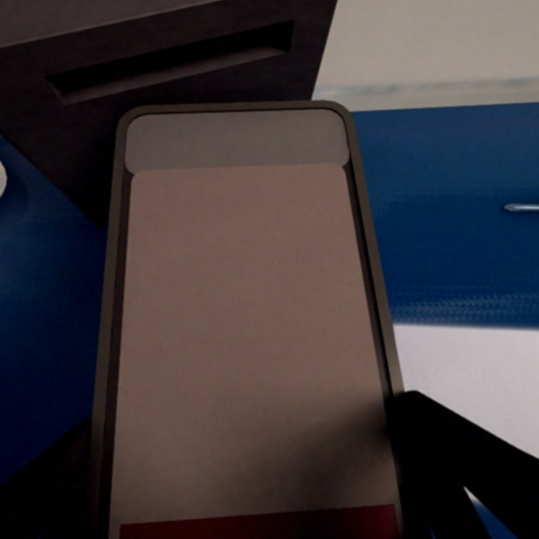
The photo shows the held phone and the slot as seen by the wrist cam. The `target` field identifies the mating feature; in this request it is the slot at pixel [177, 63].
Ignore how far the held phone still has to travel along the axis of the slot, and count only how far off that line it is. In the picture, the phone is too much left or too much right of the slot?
Too much right

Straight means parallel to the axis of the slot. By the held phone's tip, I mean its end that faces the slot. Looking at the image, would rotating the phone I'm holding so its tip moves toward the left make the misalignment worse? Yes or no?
No

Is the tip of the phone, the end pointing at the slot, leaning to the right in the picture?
Yes

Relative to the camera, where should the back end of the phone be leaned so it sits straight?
Away from the camera

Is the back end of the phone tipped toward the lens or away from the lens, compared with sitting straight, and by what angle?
Toward the lens, 7.4°

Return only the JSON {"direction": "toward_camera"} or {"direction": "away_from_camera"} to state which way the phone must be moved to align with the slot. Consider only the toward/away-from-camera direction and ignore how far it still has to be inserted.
{"direction": "toward_camera"}
